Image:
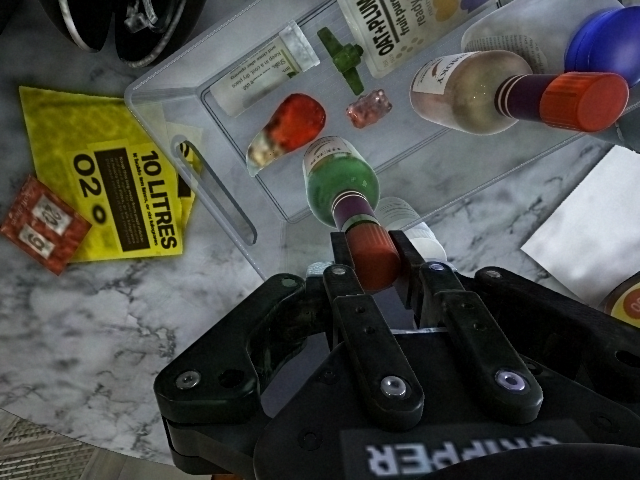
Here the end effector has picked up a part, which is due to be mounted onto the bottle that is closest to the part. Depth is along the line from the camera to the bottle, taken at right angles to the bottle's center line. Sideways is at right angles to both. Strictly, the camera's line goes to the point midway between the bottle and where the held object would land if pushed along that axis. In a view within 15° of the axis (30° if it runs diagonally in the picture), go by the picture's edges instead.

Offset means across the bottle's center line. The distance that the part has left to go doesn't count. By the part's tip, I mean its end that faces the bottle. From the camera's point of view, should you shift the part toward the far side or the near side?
The near side
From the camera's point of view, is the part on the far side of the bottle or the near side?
The far side
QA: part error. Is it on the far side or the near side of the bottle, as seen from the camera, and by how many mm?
Far side, 2.0 mm
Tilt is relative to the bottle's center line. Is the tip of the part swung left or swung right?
It's swung right.
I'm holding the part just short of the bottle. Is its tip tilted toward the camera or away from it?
Toward the camera.
